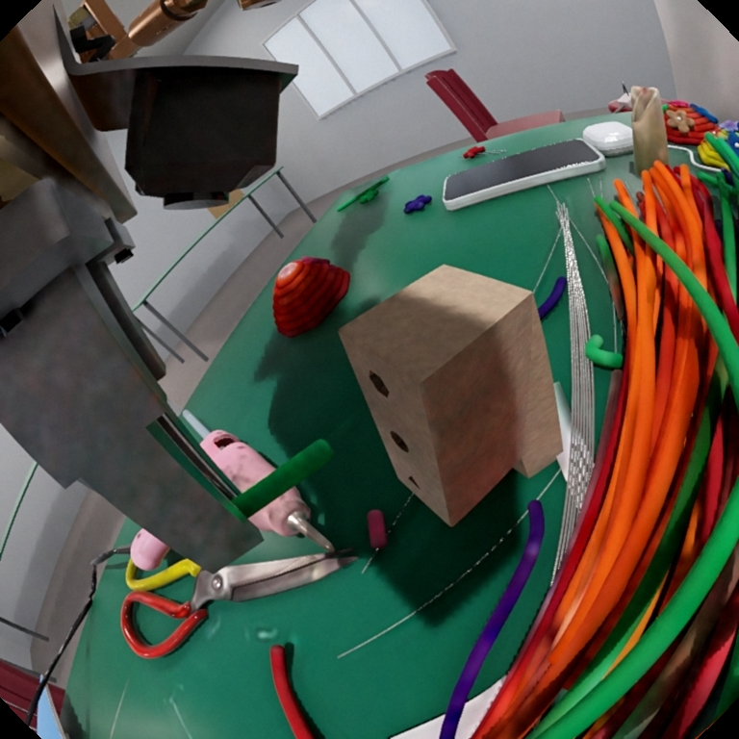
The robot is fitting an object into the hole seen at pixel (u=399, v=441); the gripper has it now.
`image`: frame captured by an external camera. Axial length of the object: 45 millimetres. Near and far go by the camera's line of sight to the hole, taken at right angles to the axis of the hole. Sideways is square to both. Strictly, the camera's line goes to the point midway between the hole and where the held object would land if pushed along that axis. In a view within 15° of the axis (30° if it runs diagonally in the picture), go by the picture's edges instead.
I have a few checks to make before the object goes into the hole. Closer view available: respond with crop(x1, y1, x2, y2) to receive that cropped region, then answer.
crop(200, 360, 450, 610)
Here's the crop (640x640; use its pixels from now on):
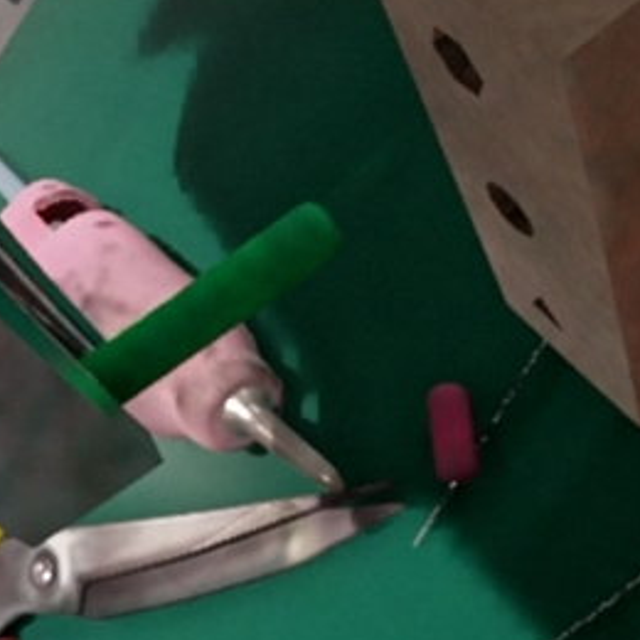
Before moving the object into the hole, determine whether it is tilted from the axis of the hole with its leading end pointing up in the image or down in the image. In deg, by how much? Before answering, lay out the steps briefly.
Leading end at x=331, y=220
20 mm back along its center line: x=163, y=339
If it were straight, that would be at x=165, y=340
The difference has a component of 1.7 px up in the image
At about 10.55 px/mm, that's 1.7 / 10.55 = 0.2 mm
Its back end leans asin(0.2 / 20) = 1° that way, so its leading end points down in the image
Answer: down, 1°
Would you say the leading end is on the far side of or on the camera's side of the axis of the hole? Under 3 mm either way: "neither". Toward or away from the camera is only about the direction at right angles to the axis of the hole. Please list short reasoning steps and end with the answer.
Leading end at x=331, y=220, hole at x=509, y=209
Gap along the axis ≈ 13.5 mm
Pushed straight in, it lands at x=439, y=139
Its miss has a component of 11.5 px away from the camera
Scale that way ≈ 2.51 px/mm
Offset = 11.5 / 2.51 = 4.6 mm
Answer: far side
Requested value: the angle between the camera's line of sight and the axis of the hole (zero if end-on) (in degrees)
76°
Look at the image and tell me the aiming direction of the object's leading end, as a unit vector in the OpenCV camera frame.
[0.78, -0.54, 0.33]
